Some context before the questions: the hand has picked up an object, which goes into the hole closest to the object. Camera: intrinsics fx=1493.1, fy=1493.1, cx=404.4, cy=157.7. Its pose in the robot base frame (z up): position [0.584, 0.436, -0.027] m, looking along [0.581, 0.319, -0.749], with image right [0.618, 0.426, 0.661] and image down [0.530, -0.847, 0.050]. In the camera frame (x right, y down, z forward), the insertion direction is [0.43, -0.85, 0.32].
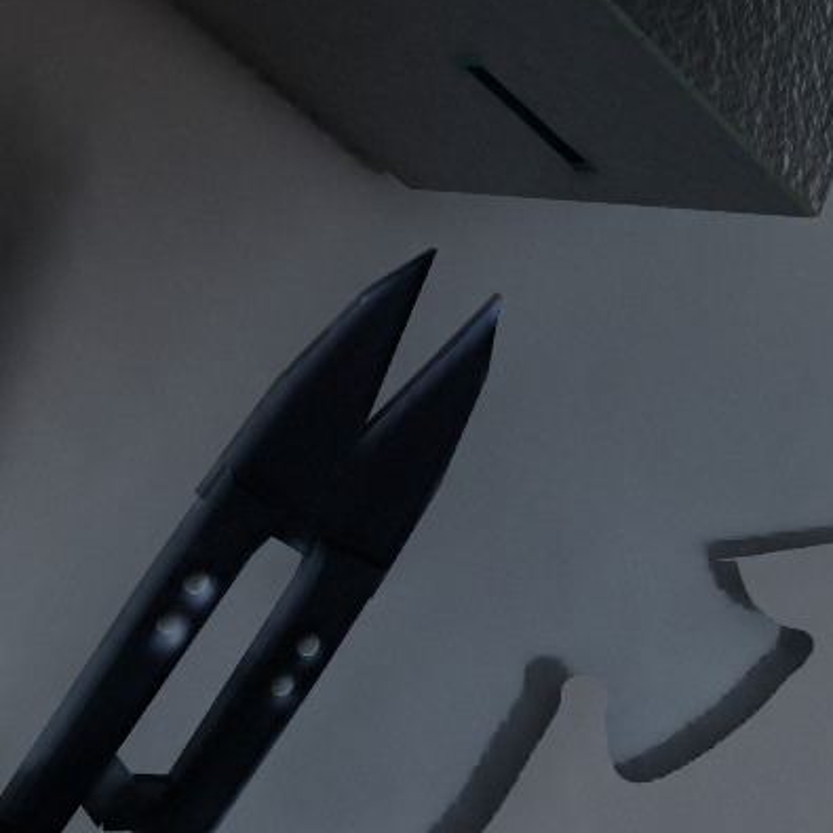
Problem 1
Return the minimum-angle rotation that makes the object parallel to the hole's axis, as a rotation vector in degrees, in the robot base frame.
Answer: [-14, 0, -2]
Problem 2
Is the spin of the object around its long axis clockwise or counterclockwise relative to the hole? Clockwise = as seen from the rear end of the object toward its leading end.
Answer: Counterclockwise
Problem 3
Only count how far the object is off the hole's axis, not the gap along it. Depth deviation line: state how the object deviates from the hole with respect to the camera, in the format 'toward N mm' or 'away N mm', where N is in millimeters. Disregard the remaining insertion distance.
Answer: toward 6 mm
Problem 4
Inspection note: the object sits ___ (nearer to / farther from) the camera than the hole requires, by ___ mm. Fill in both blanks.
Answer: Nearer to, 6 mm
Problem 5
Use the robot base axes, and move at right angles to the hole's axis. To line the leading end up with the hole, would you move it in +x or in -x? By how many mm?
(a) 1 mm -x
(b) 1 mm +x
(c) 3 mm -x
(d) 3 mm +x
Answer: d
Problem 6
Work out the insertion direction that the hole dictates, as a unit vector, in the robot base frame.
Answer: [0.00, 1.00, 0.00]
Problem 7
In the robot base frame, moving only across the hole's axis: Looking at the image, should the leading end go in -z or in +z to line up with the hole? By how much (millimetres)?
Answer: 5 mm -z
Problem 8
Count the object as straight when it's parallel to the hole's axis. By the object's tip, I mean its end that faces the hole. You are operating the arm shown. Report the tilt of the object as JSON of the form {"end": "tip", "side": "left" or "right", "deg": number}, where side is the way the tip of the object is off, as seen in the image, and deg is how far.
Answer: {"end": "tip", "side": "right", "deg": 8}
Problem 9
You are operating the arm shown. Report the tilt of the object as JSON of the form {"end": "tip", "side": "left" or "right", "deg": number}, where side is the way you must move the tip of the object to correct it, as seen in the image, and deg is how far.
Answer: {"end": "tip", "side": "left", "deg": 8}
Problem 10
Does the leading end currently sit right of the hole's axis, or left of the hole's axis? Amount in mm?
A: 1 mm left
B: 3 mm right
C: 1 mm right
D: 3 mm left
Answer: C
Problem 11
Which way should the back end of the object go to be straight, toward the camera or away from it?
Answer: Toward the camera, by 12°.
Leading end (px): [467, 271]
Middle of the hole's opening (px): [527, 115]
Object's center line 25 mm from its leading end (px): [343, 458]
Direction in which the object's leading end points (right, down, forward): [0.55, -0.83, 0.11]
